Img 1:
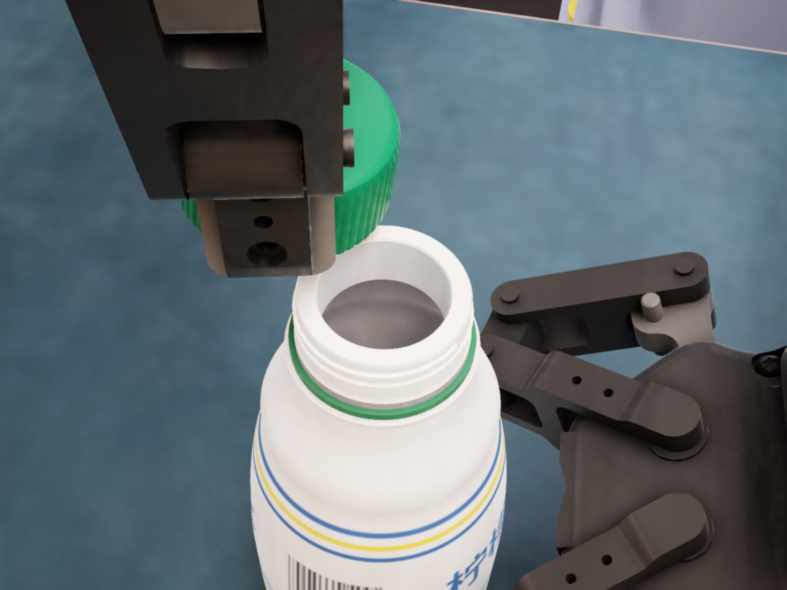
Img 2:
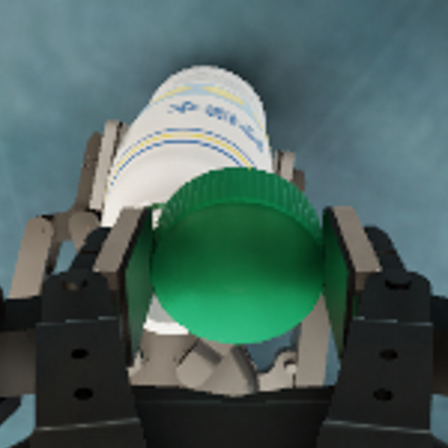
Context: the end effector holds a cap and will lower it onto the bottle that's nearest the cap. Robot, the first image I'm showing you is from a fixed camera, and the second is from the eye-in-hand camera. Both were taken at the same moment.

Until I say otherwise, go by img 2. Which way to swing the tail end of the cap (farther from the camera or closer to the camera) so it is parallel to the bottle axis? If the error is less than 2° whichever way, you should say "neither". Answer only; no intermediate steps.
closer
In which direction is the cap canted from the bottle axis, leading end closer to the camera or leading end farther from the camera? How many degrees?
6.5° closer
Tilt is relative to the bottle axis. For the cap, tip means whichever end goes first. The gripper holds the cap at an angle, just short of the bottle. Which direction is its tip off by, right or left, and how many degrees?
Left, 1.6 degrees
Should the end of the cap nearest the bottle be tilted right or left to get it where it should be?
right
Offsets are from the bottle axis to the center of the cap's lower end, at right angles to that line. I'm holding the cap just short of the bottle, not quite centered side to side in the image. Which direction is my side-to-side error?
Rightward.
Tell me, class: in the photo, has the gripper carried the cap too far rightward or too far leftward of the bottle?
It has carried it too far rightward.
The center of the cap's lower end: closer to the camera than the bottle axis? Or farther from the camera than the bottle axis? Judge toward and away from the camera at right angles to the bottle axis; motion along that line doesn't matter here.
closer
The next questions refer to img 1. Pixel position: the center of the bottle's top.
[383, 291]
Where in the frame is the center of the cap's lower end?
[283, 179]
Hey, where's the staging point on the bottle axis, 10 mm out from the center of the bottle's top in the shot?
[384, 259]
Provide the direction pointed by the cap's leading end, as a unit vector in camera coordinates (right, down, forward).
[-0.14, 0.60, 0.79]
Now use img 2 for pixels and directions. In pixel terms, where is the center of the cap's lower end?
[238, 241]
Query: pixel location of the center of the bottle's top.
[167, 284]
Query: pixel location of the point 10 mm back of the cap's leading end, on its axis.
[238, 262]
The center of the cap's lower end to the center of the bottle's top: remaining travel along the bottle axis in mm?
11 mm
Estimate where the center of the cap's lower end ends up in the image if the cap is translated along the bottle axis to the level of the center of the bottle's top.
[238, 224]
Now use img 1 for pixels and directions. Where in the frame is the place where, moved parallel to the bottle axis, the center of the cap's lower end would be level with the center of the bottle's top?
[287, 215]
